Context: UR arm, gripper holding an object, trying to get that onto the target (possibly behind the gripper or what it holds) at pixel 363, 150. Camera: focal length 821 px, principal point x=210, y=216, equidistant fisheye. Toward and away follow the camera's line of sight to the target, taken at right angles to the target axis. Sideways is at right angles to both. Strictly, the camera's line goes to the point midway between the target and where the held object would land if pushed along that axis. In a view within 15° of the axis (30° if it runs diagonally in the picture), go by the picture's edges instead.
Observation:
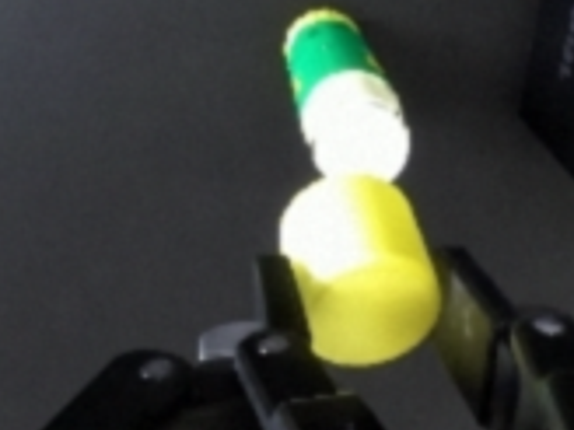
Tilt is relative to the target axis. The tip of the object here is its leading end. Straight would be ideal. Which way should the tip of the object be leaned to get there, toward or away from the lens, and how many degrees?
Away from the lens, 10.3°
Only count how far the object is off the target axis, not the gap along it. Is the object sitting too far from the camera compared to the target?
Yes
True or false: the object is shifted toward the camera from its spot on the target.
False
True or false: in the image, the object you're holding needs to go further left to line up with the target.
False
